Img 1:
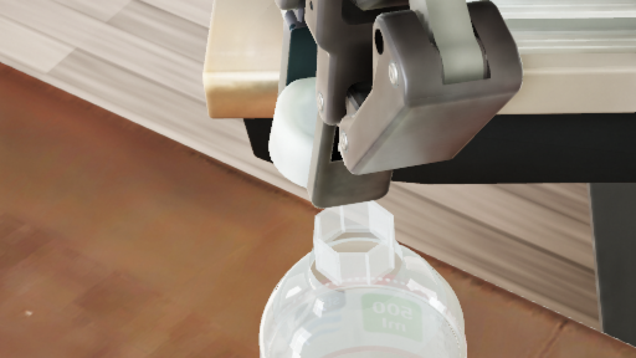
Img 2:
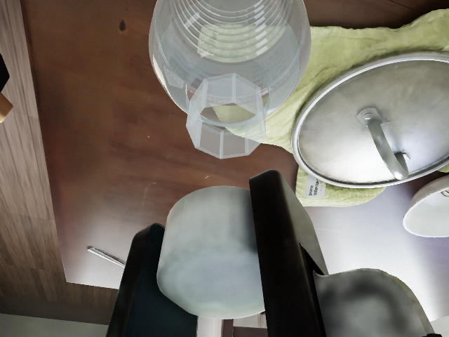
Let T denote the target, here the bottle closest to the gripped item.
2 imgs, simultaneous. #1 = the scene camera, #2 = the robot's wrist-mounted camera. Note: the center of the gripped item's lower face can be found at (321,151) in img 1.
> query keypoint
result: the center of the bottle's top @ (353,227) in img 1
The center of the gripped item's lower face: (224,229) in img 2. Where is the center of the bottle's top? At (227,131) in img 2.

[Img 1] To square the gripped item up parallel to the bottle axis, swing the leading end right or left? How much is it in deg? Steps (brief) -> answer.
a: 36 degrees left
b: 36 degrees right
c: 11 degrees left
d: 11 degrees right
Leading end at (321,151)
10 mm back along its center line: (326,126)
If it were straight, that would be at (319,124)
The difference has a component of 7.0 px right
At about 3.63 px/mm, that's 7.0 / 3.63 = 1.9 mm
Its tail end leans asin(1.9 / 10) = 11° that way, so its leading end points left
Answer: d
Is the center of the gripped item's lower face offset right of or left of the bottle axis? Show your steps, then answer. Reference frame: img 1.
Leading end at (321,151), bottle at (353,227)
Gap along the axis ≈ 28.9 mm
Pushed straight on, it lands at (328,223)
Its miss has a component of 24.9 px left
Scale that way ≈ 3.43 px/mm
Offset = 24.9 / 3.43 = 7.3 mm
Answer: left
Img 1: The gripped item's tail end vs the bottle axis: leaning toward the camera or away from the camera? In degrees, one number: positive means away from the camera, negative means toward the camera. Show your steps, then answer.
Leading end at (321,151)
10 mm back along its center line: (326,126)
If it were straight, that would be at (319,124)
The difference has a component of 2.1 px toward the camera
At about 2.45 px/mm, that's 2.1 / 2.45 = 0.9 mm
Its tail end leans asin(0.9 / 10) = 5° that way, so its leading end points away from the camera
Answer: -5
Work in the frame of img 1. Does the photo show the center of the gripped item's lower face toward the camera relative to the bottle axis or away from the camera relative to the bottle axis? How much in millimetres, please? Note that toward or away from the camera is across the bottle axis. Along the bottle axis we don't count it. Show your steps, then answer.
Img 1: leading end at (321,151), bottle at (353,227)
Img 2: leading end at (224,229), bottle at (227,131)
Let g be the gap along the axis, d the offset away from img 1's camera, and s the offset to the right in img 1
s ≈ -7.3 mm
In img 1 it looks 21.9 mm out along the axis: 0.69 g + 0.72 d + 0.01 s = 21.9
In img 2 it looks 0.0 mm across the axis (right is positive): -0.94 d - 0.35 s = 0.0
Solving: g = 29.0 mm, d = 2.7 mm
Answer: away, 2.7 mm
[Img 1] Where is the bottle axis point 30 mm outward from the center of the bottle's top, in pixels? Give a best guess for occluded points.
(348,152)
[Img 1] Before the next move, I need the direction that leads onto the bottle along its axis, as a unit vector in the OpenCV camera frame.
[0.07, 0.71, 0.70]
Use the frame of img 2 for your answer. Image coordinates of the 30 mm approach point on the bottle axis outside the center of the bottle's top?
(224,216)
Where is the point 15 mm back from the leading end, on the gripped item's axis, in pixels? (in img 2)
(223,280)
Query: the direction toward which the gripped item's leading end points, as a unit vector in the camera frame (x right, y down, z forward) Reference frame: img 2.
[0.01, -0.60, 0.80]
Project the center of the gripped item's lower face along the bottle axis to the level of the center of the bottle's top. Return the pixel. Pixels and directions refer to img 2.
(226,149)
